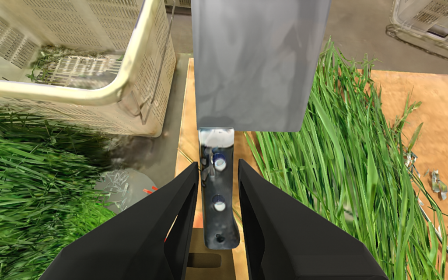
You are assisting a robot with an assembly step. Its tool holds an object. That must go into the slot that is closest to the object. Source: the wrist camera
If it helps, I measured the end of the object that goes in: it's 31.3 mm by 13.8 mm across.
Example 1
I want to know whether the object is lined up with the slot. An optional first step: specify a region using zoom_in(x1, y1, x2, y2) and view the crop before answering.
zoom_in(100, 90, 290, 280)
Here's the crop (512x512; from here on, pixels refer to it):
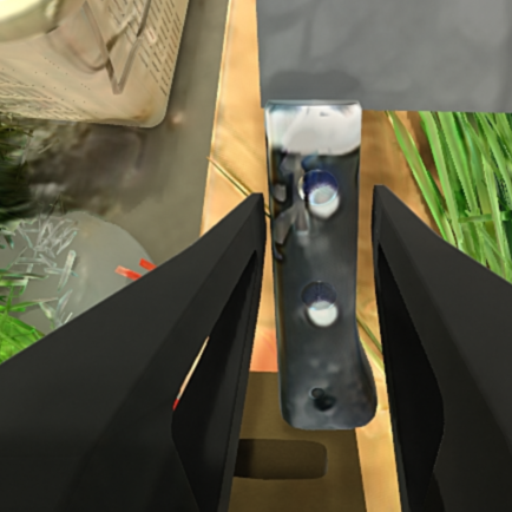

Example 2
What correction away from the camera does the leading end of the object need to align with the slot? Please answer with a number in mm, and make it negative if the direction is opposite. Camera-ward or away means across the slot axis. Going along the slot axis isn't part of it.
0.6

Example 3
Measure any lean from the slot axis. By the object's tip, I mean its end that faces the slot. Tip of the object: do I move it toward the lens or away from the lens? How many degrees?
Toward the lens, 14°
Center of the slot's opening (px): (276, 458)
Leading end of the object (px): (321, 418)
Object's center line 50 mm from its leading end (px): (337, 287)
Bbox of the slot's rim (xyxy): [222, 438, 327, 479]
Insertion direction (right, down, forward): [-0.09, 0.99, 0.09]
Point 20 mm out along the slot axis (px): (281, 399)
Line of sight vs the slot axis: 47 degrees
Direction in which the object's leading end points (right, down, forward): [-0.10, 0.94, 0.33]
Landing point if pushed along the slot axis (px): (317, 462)
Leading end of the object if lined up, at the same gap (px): (280, 414)
